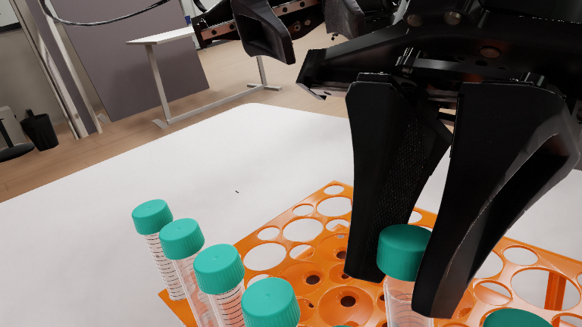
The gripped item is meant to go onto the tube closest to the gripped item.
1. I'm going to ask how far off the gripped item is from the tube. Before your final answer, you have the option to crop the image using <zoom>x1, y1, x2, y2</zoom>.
<zoom>350, 210, 460, 320</zoom>
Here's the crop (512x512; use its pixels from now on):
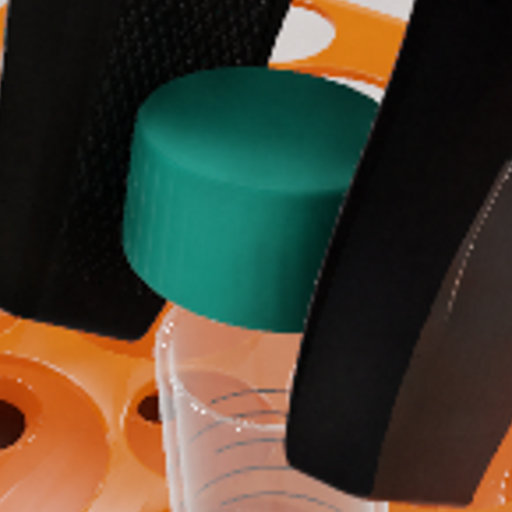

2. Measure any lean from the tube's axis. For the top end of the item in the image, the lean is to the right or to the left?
right

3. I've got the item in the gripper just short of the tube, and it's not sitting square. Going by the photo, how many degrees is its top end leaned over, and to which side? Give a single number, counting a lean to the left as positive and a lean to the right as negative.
-6°

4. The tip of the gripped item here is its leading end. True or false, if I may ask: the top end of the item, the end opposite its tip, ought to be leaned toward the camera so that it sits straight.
True

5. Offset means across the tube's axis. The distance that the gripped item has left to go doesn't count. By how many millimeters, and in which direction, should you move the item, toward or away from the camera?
6.7 mm toward the camera

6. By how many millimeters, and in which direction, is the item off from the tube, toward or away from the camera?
6.7 mm away from the camera

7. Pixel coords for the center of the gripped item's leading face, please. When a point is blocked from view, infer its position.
(263, 252)

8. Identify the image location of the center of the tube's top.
(266, 351)

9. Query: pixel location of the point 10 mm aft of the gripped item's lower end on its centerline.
(269, 138)

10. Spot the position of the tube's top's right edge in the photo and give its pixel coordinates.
(383, 354)

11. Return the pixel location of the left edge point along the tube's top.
(153, 349)

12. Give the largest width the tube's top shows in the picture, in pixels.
229 px

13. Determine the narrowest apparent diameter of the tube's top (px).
158 px

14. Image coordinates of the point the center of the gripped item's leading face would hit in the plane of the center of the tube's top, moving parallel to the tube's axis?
(266, 290)

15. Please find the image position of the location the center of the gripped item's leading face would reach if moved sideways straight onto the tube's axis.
(264, 313)
